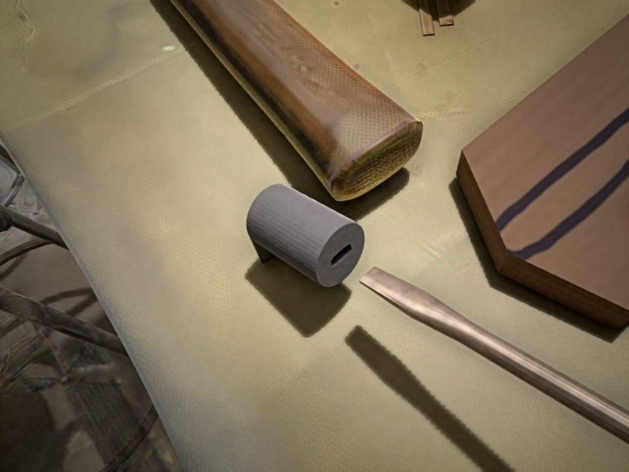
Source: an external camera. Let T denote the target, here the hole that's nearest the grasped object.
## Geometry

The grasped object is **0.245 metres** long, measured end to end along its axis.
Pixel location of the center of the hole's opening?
(341, 255)
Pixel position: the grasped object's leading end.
(367, 274)
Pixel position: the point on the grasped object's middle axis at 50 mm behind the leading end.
(536, 373)
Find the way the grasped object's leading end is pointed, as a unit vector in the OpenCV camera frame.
[-0.70, -0.40, 0.59]
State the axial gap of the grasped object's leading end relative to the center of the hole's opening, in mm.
9.4 mm
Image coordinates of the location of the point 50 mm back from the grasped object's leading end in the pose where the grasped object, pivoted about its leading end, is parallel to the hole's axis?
(535, 375)
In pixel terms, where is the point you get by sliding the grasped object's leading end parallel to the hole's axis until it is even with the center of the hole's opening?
(342, 259)
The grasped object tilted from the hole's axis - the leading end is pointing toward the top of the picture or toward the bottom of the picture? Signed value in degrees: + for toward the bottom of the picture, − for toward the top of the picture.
+1
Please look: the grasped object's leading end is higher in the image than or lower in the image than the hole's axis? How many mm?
Lower, 0.8 mm
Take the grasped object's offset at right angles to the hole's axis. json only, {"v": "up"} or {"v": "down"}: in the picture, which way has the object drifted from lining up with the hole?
{"v": "down"}
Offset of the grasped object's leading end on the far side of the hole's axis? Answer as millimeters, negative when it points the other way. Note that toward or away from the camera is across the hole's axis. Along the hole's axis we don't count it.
+1.9
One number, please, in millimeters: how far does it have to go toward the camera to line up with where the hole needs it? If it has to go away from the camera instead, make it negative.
+1.9 mm
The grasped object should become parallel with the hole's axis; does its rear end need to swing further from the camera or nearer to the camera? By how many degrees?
Further, 1°
